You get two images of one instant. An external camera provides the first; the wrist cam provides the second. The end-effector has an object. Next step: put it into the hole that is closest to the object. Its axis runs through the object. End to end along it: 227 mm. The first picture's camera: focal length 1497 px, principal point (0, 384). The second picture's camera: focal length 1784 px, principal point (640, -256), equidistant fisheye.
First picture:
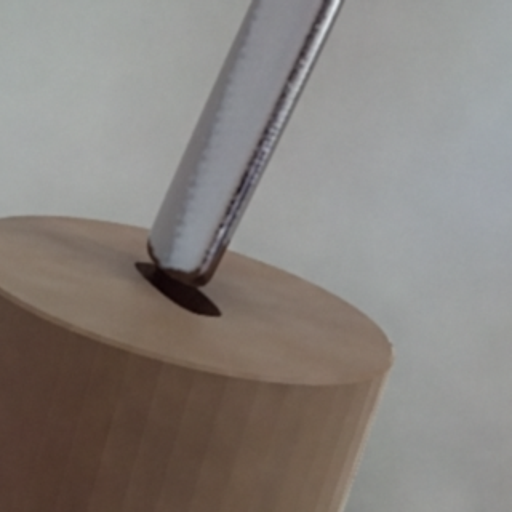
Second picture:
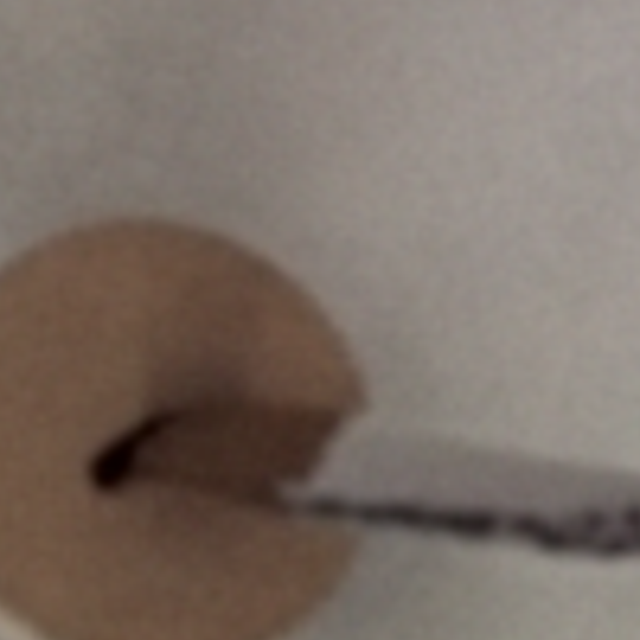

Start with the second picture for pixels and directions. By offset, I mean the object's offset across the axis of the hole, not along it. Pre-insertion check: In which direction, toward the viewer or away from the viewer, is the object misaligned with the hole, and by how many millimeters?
Away from the viewer, 3.1 mm

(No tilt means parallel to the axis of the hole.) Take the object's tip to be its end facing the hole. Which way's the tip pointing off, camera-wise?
Toward the camera.

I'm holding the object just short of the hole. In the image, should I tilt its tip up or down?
Down

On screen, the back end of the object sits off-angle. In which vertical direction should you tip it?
Up
